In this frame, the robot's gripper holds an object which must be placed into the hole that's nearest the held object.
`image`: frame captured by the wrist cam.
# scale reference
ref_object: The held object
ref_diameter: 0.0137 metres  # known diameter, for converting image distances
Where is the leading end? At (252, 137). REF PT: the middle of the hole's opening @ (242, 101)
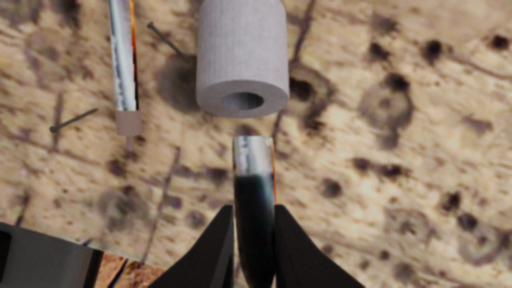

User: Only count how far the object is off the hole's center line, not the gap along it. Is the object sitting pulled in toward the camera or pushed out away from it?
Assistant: Pulled in toward the camera, 3.4 mm.

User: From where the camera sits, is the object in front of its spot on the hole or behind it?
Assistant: in front
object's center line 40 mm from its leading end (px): (256, 264)

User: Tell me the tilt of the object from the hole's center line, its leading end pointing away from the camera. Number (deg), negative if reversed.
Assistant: -11

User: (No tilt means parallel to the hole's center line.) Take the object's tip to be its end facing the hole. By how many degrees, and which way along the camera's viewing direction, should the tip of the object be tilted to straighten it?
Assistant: 11° away from the camera

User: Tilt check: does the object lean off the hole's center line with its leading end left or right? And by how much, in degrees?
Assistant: left, 1°
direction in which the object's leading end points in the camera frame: [-0.03, -0.99, 0.11]
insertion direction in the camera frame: [-0.01, -0.95, 0.31]
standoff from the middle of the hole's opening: 14.6 mm
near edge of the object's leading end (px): (253, 135)
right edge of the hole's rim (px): (264, 101)
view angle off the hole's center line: 65°
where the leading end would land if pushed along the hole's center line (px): (252, 97)
